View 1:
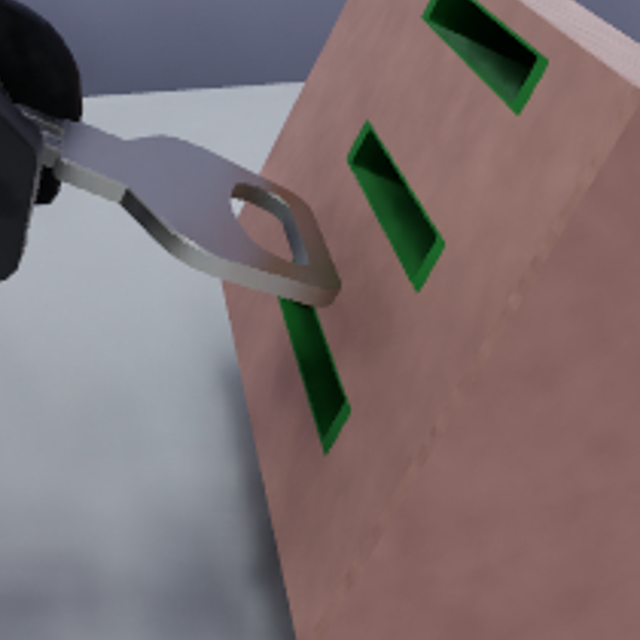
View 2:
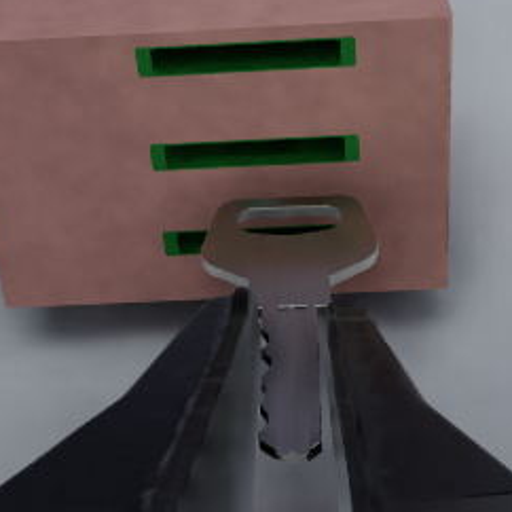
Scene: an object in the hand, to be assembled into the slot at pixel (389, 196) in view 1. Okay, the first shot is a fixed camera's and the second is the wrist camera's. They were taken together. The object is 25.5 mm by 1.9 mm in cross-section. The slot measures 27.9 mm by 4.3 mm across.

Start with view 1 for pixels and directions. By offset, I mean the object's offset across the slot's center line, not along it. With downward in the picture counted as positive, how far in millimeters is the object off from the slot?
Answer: +7.1 mm
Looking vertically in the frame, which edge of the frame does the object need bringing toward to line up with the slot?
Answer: The top edge
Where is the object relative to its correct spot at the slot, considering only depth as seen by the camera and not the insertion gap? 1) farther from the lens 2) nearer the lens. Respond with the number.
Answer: 2
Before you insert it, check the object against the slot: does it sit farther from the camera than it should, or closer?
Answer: Closer
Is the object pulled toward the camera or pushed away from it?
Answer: pulled
